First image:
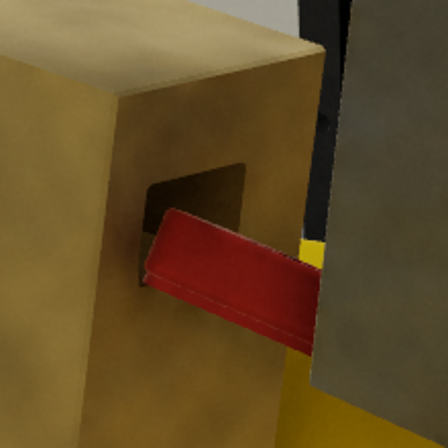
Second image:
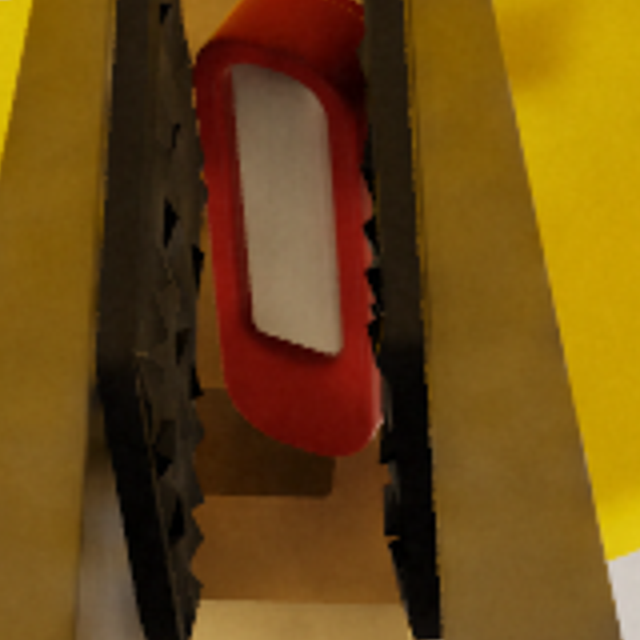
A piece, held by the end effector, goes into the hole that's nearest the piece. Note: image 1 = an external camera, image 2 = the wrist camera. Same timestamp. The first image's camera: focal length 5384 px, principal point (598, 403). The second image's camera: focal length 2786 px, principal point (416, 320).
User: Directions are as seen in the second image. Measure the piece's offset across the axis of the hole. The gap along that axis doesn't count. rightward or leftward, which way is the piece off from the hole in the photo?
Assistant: rightward
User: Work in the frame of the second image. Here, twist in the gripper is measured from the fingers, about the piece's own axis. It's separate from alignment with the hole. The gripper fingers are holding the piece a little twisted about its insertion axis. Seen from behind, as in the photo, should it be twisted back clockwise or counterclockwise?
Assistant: Counterclockwise
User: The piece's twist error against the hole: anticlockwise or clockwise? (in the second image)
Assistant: The twist error is clockwise.
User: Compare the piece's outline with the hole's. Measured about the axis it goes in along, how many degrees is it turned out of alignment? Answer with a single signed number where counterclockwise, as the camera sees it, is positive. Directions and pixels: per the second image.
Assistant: -22 degrees
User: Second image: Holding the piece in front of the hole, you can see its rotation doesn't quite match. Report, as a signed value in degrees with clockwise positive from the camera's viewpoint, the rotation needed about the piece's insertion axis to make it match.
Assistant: -22 degrees
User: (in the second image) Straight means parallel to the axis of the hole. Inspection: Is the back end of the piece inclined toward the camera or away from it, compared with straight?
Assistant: The back end is inclined 3° away from the camera.
